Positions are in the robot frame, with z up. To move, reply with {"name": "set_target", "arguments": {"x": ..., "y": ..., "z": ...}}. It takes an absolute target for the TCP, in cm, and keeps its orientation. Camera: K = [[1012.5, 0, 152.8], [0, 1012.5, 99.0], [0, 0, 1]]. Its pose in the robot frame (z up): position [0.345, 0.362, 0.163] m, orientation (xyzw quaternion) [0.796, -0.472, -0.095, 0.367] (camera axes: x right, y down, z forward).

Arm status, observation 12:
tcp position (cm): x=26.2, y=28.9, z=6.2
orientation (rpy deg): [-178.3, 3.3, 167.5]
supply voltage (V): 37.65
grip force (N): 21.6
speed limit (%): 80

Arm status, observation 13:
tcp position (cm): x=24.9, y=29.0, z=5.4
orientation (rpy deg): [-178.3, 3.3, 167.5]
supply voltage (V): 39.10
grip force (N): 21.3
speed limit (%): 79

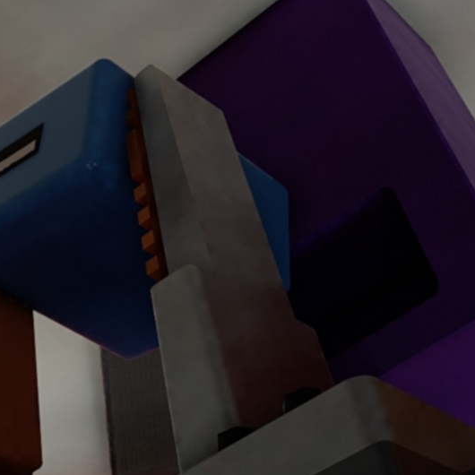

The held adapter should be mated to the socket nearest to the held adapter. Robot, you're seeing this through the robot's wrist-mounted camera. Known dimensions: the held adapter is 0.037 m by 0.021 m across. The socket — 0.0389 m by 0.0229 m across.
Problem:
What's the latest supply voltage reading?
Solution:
39.10 V

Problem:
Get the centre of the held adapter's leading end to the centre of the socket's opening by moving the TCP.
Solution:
{"name": "set_target", "arguments": {"x": 25.7, "y": 27.5, "z": 5.9}}

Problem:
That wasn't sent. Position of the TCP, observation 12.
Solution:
x=26.2, y=28.9, z=6.2
